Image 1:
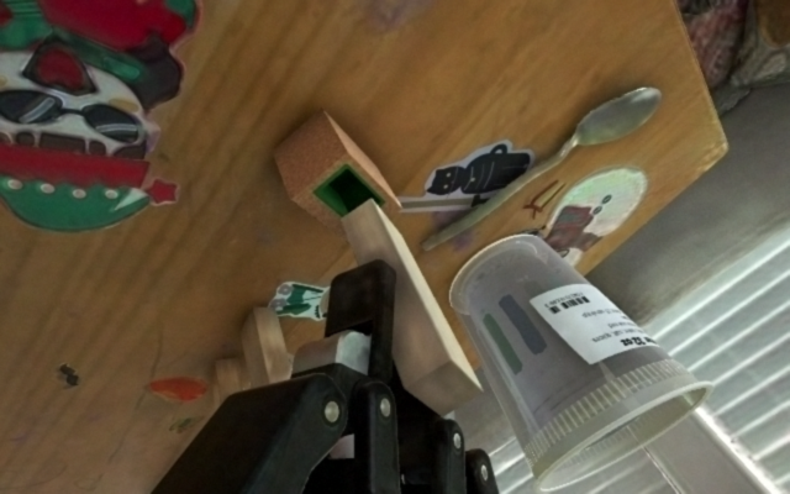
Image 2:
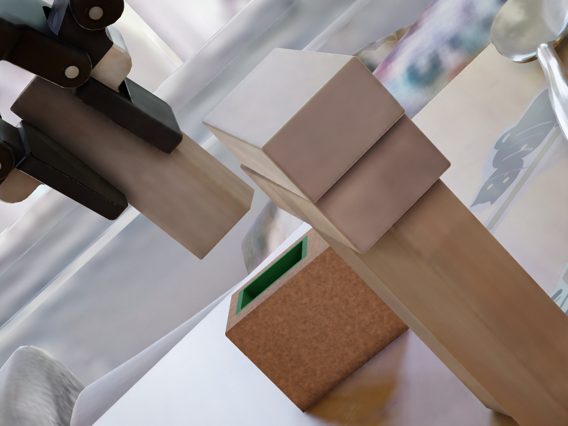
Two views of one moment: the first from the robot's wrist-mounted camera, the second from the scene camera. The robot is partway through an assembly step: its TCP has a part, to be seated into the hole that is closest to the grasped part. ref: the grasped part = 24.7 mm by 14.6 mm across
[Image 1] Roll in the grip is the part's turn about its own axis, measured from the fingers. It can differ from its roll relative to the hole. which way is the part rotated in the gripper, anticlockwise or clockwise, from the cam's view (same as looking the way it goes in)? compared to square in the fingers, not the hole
clockwise
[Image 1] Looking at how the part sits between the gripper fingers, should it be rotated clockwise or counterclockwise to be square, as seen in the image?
Counterclockwise
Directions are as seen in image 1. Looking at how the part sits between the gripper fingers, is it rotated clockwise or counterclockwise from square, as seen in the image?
Clockwise
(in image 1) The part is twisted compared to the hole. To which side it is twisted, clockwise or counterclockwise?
Clockwise
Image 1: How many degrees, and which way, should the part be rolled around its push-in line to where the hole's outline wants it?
5° counterclockwise.
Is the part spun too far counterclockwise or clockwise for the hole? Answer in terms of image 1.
Clockwise
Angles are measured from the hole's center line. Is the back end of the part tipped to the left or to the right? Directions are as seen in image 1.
left
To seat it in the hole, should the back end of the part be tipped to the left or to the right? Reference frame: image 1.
right
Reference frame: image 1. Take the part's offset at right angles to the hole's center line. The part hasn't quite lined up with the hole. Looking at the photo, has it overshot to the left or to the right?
It has overshot to the right.
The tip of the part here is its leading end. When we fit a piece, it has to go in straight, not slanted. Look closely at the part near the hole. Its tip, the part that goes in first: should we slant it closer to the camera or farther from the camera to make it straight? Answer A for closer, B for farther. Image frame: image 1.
A
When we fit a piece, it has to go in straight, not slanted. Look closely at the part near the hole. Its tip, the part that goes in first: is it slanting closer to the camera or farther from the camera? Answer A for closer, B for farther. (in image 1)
B
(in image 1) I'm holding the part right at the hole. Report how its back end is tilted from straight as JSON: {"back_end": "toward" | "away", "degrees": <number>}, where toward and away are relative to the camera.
{"back_end": "toward", "degrees": 6}
